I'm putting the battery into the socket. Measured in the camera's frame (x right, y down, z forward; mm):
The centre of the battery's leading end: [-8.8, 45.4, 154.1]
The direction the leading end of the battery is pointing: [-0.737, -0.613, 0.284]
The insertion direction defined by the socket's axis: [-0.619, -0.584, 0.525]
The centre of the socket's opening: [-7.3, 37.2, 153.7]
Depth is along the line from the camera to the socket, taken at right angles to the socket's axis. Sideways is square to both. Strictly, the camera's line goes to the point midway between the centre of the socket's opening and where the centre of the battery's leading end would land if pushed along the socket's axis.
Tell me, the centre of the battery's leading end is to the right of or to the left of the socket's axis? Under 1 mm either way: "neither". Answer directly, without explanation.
Left

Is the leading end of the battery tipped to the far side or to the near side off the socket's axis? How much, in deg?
Near side, 14 deg

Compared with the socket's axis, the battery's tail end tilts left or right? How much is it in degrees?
Right, 7 deg

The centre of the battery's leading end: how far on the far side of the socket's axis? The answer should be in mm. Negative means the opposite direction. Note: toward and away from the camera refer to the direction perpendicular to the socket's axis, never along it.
4.3
